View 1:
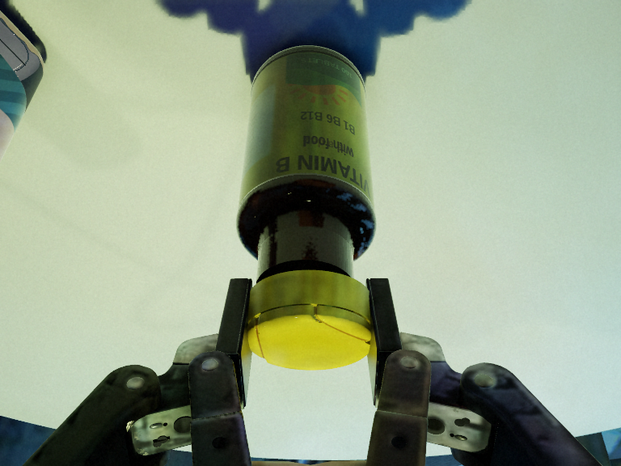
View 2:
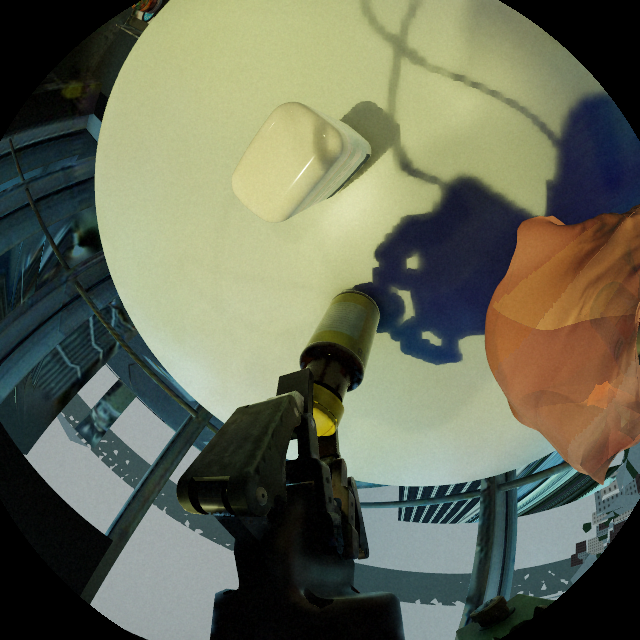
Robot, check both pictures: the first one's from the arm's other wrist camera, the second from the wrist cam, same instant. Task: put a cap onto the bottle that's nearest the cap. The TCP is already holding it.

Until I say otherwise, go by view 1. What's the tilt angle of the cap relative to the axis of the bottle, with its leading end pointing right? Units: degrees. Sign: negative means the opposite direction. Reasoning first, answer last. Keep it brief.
Leading end at [309, 299]
10 mm back along its center line: [309, 328]
If it were straight, that would be at [309, 326]
The difference has a component of 0.0 px right
At about 3.19 px/mm, that's 0.0 / 3.19 = 0.0 mm
Its tail end leans asin(0.0 / 10) = 0° that way
So: 0
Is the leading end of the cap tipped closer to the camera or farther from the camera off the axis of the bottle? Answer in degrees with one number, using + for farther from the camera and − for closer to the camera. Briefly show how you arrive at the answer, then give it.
Leading end at [309, 299]
10 mm back along its center line: [309, 328]
If it were straight, that would be at [309, 326]
The difference has a component of 1.8 px farther from the camera
At about 1.63 px/mm, that's 1.8 / 1.63 = 1.1 mm
Its tail end leans asin(1.1 / 10) = 6° that way, so its leading end points closer to the camera
So: -6
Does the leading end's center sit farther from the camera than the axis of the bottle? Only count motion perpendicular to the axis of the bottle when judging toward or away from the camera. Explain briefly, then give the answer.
View 1: leading end at [309, 299], bottle at [305, 289]
View 2: leading end at [316, 401], bottle at [319, 396]
Let g be the gap along the axis, d the offset away from view 1's camera, and s the offset to the right in view 1
s ≈ 1.5 mm
In view 1 it looks 3.3 mm out along the axis: 0.83 g + 0.56 d = 3.3
In view 2 it looks -0.1 mm across the axis (right is positive): -0.81 d + 0.58 s = -0.1
Solving: g = 3.2 mm, d = 1.2 mm
So: yes
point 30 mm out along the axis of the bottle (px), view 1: [303, 375]
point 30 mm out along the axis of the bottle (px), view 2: [302, 433]
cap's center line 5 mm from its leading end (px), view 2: [313, 407]
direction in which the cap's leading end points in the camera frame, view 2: [0.42, -0.58, 0.70]
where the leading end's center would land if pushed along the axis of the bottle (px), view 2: [318, 397]
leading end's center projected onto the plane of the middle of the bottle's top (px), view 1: [309, 291]
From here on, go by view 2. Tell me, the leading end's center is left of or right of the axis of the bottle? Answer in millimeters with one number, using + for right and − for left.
-0.1
